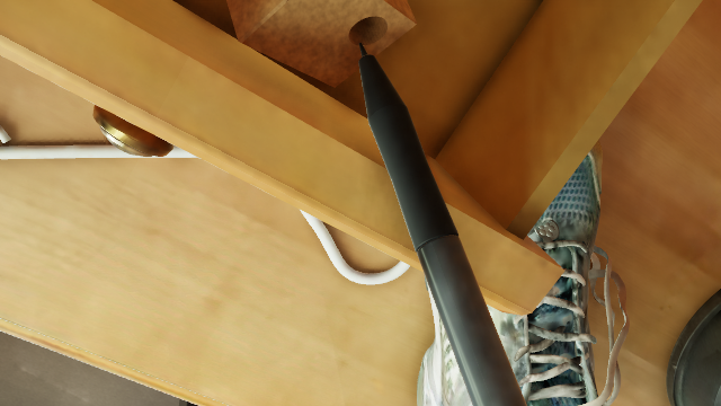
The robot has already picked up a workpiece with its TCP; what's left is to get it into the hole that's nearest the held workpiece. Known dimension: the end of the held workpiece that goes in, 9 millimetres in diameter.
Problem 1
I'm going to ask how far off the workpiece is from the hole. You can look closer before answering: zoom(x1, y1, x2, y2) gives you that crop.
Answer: zoom(260, 0, 450, 190)
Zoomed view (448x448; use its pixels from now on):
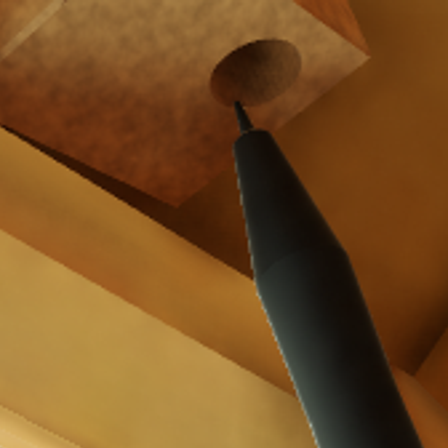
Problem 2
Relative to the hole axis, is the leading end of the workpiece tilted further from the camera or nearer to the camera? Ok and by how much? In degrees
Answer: 0°
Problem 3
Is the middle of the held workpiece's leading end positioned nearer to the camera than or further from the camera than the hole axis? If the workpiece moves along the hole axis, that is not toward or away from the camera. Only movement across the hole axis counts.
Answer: nearer
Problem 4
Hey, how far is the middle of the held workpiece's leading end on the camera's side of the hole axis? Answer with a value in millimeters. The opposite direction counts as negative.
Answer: 2.3
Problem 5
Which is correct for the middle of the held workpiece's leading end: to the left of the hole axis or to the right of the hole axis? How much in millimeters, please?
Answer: 2.7 mm left
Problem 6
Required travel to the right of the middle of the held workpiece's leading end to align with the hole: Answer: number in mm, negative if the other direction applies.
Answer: 2.7
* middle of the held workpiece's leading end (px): (236, 101)
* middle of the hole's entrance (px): (255, 74)
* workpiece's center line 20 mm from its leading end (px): (304, 270)
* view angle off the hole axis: 52°
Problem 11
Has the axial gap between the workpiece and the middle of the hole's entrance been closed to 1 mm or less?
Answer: no
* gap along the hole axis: 3.8 mm
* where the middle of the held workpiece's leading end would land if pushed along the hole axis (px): (224, 71)
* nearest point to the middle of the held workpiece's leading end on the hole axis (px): (267, 103)
